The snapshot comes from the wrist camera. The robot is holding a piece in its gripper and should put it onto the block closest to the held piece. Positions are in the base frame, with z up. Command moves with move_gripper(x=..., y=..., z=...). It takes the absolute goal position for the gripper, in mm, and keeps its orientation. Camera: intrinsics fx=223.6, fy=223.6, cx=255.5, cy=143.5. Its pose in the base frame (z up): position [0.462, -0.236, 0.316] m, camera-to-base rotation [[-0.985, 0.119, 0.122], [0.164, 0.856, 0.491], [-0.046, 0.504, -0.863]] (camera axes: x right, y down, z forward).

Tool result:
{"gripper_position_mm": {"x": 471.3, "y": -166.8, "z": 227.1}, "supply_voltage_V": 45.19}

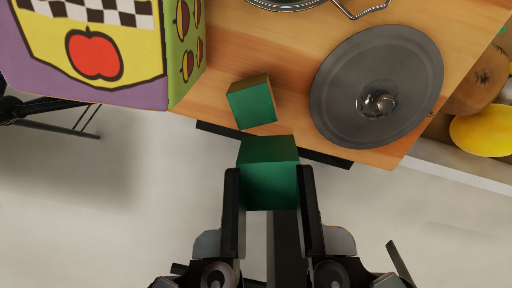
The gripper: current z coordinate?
227.1 mm

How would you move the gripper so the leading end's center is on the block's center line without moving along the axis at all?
move_gripper(x=480.4, y=-186.1, z=227.1)
